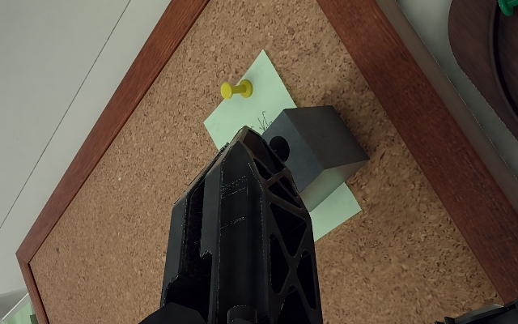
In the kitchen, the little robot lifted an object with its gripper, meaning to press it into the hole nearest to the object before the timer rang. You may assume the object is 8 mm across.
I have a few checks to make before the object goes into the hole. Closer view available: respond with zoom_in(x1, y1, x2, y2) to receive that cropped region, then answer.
zoom_in(230, 120, 330, 220)
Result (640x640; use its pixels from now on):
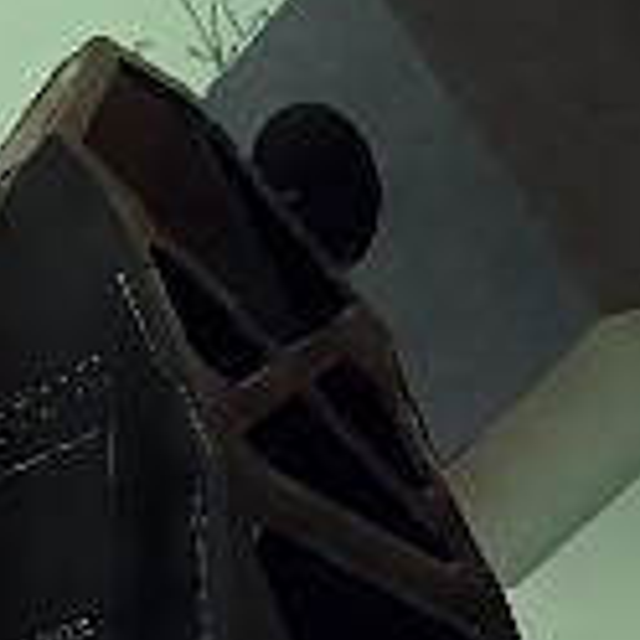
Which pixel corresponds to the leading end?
[298, 193]
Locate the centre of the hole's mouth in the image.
[312, 190]
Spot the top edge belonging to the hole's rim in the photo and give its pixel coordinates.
[298, 102]
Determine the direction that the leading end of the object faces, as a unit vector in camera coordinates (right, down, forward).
[0.57, -0.15, 0.81]
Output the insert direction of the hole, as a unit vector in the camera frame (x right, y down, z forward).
[0.70, -0.13, 0.70]
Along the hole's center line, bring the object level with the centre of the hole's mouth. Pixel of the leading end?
[310, 191]
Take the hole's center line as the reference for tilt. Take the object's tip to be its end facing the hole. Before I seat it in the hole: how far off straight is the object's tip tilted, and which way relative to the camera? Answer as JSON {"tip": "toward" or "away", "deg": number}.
{"tip": "away", "deg": 9}
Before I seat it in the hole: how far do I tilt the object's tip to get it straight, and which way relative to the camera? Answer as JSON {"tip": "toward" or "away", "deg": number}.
{"tip": "toward", "deg": 9}
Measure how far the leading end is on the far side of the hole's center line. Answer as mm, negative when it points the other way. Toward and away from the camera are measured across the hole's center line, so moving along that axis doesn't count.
0.2
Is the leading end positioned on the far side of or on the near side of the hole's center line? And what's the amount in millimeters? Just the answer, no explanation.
far side, 0.2 mm
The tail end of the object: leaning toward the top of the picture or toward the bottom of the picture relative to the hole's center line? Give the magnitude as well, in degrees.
down, 3 degrees
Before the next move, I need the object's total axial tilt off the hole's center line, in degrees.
10 degrees
